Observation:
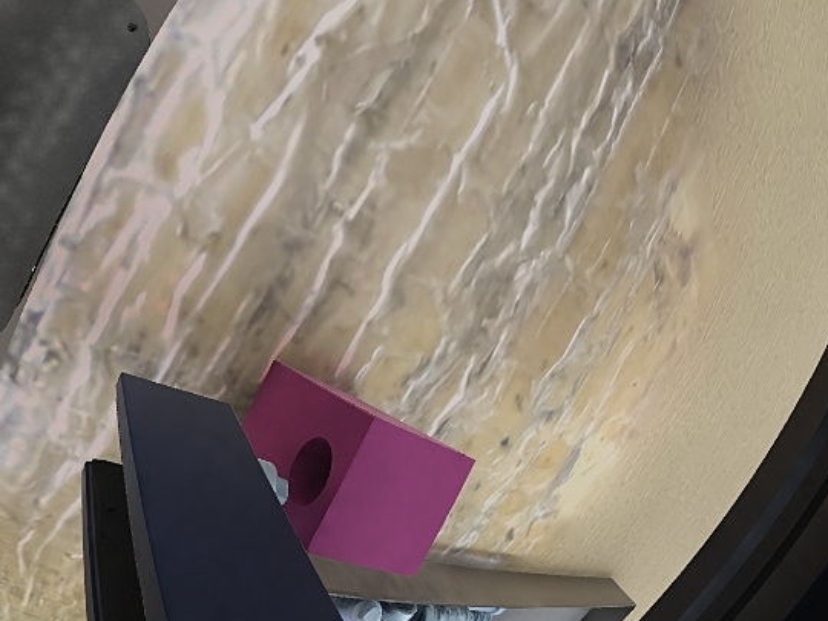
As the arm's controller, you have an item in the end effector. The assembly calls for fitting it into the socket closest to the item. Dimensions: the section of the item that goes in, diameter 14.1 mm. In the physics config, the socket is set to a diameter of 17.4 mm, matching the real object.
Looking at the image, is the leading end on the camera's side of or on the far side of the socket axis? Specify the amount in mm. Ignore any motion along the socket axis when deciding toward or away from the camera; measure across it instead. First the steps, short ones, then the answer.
Leading end at (281, 496), socket at (309, 471)
Gap along the axis ≈ 4.0 mm
Pushed straight in, it lands at (294, 501)
Its miss has a component of 3.5 px away from the camera
Scale that way ≈ 2.19 px/mm
Offset = 3.5 / 2.19 = 1.6 mm
Answer: far side, 1.6 mm

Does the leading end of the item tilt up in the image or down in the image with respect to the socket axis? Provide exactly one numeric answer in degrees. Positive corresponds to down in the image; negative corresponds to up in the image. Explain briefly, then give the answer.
Leading end at (281, 496)
10 mm back along its center line: (242, 484)
If it were straight, that would be at (244, 484)
The difference has a component of 1.2 px down in the image
At about 4.32 px/mm, that's 1.2 / 4.32 = 0.3 mm
Its tail end leans asin(0.3 / 10) = 2° that way, so its leading end points up in the image
Answer: -2

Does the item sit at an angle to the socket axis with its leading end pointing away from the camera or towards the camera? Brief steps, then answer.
If it were straight, the item would be seen about 60° from end-on
It's seen about 68° from end-on
Its tail end leans 68 - 60 = 8° away from the camera, so its leading end points towards the camera
Answer: towards
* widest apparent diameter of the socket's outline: 73 px
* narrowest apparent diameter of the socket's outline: 38 px
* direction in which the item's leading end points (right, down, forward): [0.88, 0.38, 0.28]
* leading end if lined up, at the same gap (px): (295, 466)
